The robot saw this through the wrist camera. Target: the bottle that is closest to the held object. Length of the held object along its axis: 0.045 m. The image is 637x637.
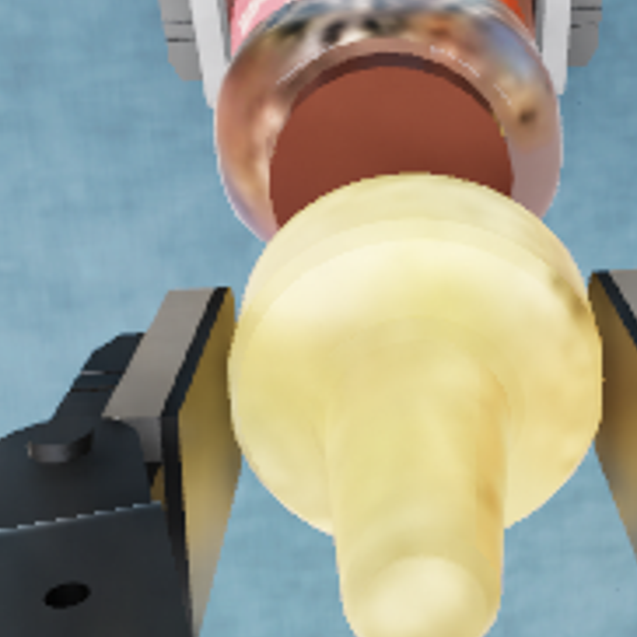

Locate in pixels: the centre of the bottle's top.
(391, 185)

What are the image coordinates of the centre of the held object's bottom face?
(414, 333)

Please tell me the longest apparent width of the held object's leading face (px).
349 px

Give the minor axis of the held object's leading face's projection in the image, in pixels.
312 px

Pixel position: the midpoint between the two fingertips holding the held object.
(416, 378)

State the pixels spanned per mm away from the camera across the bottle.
6.3

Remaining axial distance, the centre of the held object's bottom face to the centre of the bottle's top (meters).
0.040 m

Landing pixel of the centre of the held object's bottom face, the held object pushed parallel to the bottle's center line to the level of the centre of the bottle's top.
(405, 208)

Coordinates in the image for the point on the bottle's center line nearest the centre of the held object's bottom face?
(396, 305)

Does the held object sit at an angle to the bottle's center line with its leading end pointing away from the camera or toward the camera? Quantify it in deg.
Toward, 1 degree

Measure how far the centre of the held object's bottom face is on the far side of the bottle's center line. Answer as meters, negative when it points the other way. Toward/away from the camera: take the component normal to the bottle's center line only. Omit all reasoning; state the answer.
0.004

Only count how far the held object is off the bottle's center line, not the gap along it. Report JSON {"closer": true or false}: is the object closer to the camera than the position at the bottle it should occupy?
{"closer": false}

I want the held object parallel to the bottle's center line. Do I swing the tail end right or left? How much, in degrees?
Right, 1 degree

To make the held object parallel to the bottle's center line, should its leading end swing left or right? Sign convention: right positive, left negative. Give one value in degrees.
-1
